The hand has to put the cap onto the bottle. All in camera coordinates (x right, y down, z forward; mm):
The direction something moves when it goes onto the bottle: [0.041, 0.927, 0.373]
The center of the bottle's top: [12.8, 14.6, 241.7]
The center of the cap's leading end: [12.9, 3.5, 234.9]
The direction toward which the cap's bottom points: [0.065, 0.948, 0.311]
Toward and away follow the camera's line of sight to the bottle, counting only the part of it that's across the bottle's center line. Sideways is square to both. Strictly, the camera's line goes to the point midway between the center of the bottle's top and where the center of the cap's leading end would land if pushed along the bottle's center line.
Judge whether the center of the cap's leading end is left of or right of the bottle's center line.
Right
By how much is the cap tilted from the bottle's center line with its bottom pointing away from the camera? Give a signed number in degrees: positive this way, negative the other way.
-4
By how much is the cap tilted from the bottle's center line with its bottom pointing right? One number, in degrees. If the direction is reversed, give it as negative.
+2
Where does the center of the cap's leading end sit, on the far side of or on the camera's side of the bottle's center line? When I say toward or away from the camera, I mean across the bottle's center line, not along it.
Camera's side
